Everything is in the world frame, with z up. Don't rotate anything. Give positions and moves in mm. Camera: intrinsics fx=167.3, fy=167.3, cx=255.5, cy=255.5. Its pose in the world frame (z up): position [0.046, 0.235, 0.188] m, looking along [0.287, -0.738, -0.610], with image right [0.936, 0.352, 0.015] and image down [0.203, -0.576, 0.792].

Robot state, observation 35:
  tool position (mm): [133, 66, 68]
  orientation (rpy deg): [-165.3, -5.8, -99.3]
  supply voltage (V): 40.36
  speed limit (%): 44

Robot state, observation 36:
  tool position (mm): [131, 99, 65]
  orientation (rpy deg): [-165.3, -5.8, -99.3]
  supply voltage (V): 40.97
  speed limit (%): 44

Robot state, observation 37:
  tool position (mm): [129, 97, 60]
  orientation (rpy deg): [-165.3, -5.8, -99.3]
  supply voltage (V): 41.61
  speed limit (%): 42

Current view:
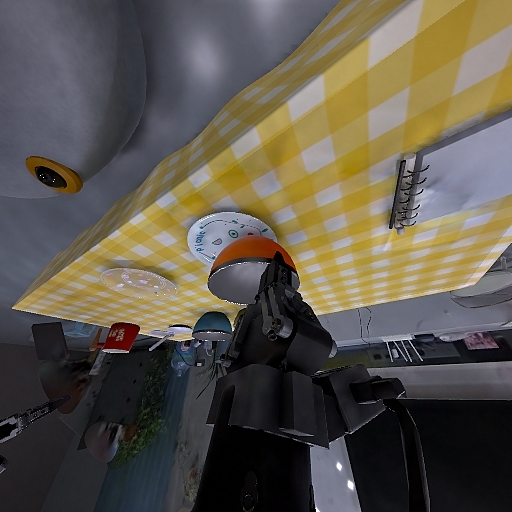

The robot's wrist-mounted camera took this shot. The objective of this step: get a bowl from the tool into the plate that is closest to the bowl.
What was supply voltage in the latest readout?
41.61 V
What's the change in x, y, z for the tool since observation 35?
[-4, 31, -8]
